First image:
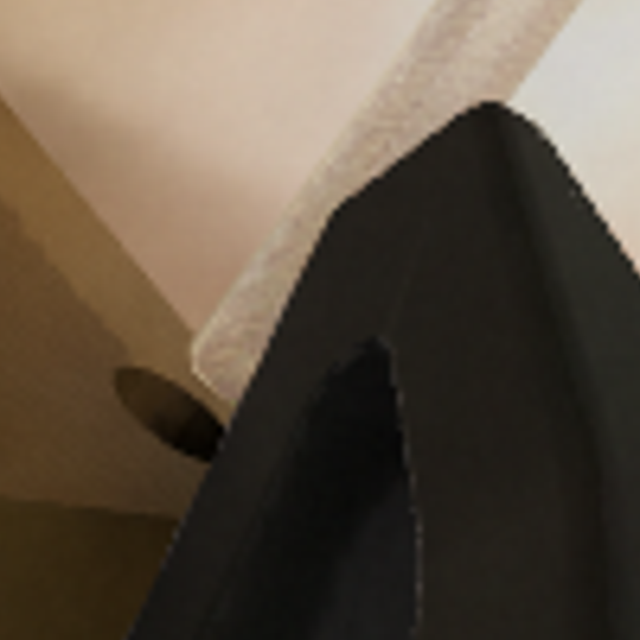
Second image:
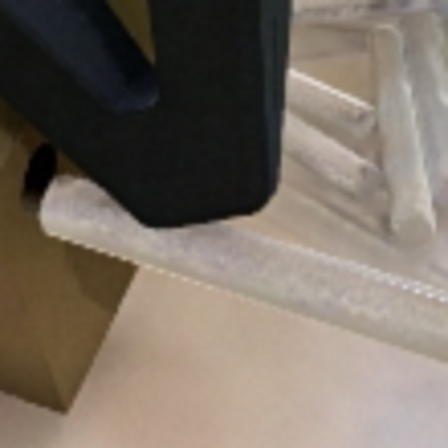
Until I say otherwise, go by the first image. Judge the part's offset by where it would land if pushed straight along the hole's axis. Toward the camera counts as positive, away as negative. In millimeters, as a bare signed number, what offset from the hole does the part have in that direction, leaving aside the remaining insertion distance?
-2

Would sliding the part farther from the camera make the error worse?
Yes

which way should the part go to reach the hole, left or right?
left
